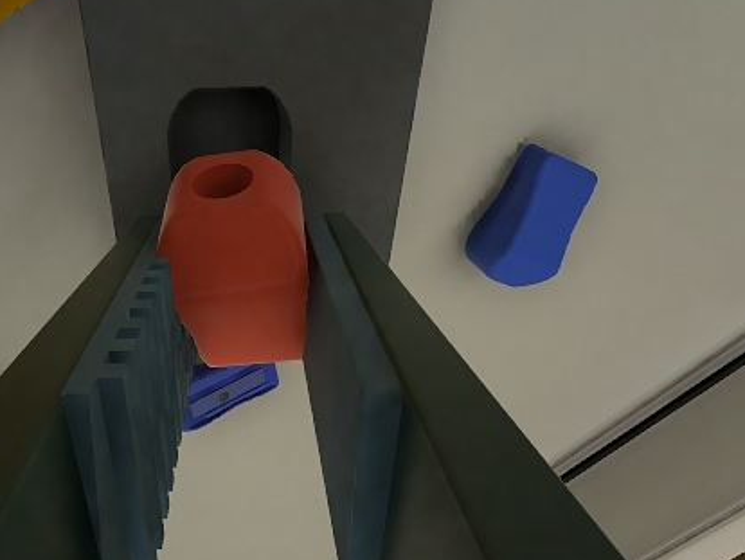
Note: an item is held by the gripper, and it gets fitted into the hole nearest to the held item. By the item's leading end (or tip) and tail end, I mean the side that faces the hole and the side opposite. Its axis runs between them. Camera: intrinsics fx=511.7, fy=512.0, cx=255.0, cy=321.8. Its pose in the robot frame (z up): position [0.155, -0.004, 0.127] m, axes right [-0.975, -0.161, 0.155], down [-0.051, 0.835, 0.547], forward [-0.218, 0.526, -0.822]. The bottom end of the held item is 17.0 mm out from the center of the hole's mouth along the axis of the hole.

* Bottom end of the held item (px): (245, 250)
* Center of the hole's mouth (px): (232, 196)
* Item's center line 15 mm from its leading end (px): (243, 319)
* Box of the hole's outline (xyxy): [167, 86, 292, 287]
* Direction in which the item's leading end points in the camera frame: [0.01, -0.74, 0.68]
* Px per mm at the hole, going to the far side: 5.2
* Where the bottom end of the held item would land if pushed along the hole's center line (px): (232, 211)
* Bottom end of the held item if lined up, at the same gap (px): (244, 233)
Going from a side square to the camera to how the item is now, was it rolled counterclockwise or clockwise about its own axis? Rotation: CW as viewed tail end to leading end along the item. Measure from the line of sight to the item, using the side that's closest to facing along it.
Counterclockwise
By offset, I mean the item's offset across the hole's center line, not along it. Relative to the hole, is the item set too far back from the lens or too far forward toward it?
Too far back from the lens, 3 mm.
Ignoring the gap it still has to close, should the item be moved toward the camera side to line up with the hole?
Yes
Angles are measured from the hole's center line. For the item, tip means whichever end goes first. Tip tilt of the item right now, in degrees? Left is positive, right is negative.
-13°
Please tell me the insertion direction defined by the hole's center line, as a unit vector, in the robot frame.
[0.00, 0.00, -1.00]
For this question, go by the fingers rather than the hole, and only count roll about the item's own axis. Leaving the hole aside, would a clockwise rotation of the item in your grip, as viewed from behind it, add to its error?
No
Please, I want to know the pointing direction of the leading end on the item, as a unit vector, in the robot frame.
[-0.12, -0.26, -0.96]
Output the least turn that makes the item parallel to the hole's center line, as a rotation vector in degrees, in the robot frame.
[15, -7, 0]
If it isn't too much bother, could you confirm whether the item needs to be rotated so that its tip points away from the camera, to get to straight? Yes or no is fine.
Yes
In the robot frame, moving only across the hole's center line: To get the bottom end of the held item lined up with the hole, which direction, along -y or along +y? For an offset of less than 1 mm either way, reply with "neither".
-y
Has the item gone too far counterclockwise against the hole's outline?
Yes
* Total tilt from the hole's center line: 17°
